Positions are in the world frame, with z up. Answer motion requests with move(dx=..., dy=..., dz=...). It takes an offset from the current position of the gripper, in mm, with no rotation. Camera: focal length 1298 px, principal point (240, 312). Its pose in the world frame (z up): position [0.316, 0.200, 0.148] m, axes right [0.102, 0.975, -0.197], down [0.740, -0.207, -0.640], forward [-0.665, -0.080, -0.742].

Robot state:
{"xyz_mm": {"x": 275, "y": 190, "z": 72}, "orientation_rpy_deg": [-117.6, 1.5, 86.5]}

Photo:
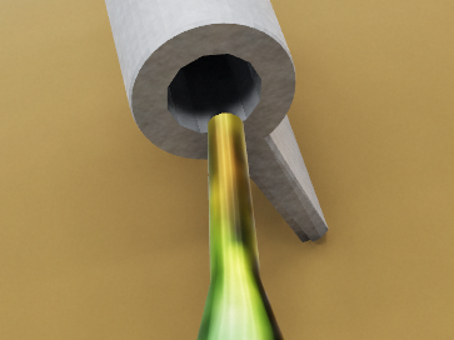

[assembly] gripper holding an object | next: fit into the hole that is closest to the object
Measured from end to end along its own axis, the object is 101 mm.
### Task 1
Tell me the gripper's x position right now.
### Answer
275
